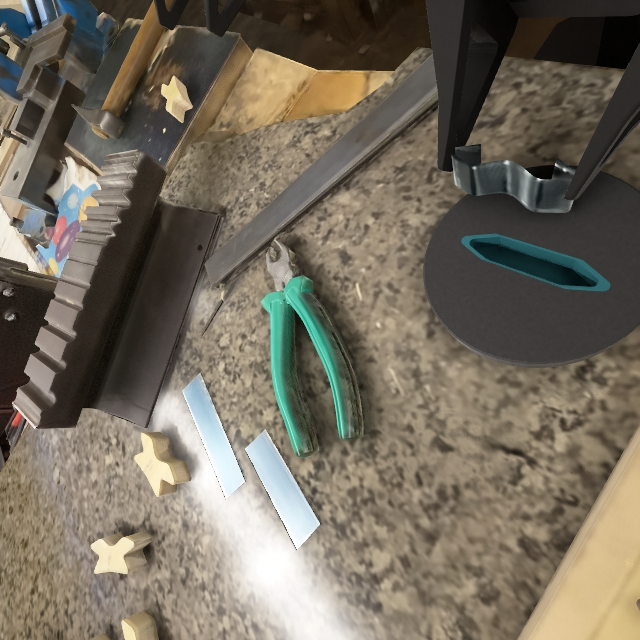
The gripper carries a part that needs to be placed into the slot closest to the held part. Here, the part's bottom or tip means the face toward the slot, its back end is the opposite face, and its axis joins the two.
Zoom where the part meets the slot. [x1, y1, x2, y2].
[340, 80, 640, 380]
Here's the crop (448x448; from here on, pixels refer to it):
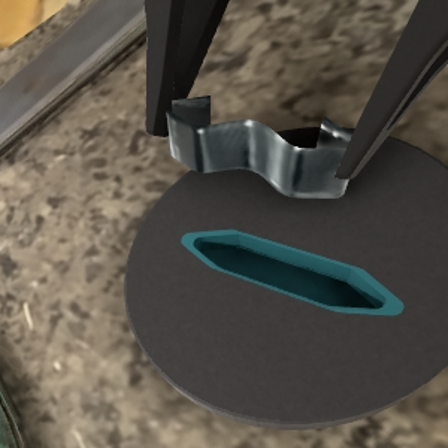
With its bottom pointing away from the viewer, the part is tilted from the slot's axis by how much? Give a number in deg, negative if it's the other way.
-7
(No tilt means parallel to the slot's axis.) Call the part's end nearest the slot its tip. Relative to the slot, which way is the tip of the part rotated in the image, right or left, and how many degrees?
Left, 5 degrees
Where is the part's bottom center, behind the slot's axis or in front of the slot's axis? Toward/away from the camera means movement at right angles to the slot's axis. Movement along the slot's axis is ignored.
Behind
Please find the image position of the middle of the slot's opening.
(281, 268)
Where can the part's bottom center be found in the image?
(250, 169)
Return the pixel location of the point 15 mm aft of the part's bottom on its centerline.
(252, 139)
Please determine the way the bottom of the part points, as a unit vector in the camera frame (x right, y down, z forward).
[0.40, 0.34, 0.85]
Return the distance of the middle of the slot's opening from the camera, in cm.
20.8 cm
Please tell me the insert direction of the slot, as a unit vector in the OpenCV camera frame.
[0.50, 0.23, 0.84]
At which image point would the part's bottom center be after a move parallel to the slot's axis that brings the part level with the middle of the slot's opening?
(250, 175)
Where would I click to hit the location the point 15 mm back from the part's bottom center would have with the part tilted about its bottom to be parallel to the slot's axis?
(248, 145)
